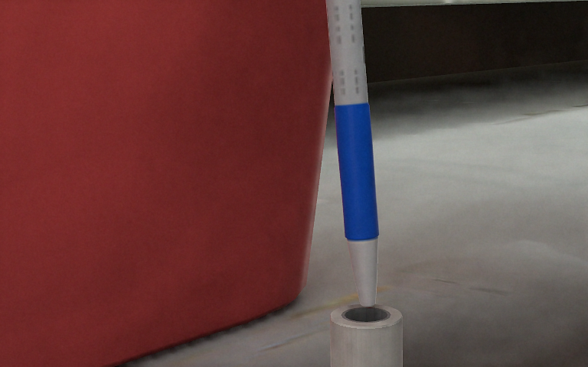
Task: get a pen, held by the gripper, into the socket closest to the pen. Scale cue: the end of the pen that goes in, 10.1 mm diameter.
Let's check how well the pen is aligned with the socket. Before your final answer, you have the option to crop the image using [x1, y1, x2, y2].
[260, 140, 470, 350]
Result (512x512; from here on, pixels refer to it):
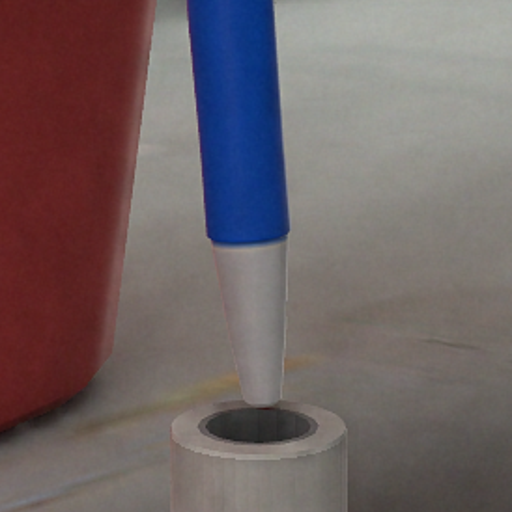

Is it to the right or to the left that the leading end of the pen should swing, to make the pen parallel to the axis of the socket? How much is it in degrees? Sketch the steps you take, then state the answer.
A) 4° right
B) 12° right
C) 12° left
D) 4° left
Leading end at [263, 405]
30 mm back along its center line: [243, 162]
If it were straight, that would be at [260, 165]
The difference has a component of 16.9 px to the left
At about 8.36 px/mm, that's 16.9 / 8.36 = 2.0 mm
Its top leans asin(2.0 / 30) = 4° that way, so its leading end points to the right
So: D

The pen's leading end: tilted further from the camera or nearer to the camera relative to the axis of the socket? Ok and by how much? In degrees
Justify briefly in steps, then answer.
If it were straight, the pen would be seen about 72° from end-on
It's seen about 76° from end-on
Its top leans 76 - 72 = 4° further from the camera, so its leading end points nearer to the camera
So: 4° nearer

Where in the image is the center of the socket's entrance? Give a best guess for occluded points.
[258, 426]

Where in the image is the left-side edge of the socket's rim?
[205, 426]

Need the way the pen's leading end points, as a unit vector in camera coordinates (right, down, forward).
[0.09, 0.99, 0.11]

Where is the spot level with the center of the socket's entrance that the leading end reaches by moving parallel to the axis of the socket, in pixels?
[263, 430]

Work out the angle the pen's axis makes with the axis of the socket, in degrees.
6

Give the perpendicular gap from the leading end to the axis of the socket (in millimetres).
2.0
